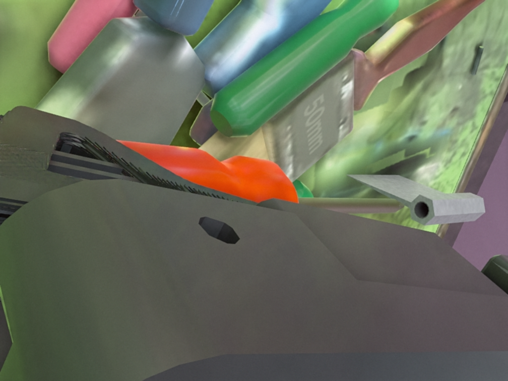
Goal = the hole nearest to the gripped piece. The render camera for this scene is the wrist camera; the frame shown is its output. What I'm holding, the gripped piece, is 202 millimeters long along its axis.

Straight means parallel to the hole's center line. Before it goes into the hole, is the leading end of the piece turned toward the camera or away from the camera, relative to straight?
away
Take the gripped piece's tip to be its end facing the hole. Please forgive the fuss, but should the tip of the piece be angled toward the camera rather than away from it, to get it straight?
Yes
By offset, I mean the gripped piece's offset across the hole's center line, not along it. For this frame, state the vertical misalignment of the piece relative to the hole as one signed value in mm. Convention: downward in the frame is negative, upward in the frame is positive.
+2 mm
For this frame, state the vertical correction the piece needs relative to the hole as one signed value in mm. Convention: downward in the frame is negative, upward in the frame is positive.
-2 mm
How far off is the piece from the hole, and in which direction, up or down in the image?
2 mm up
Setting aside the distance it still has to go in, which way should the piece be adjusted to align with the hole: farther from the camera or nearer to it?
Nearer
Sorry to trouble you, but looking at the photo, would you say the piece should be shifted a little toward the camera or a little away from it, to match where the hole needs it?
toward
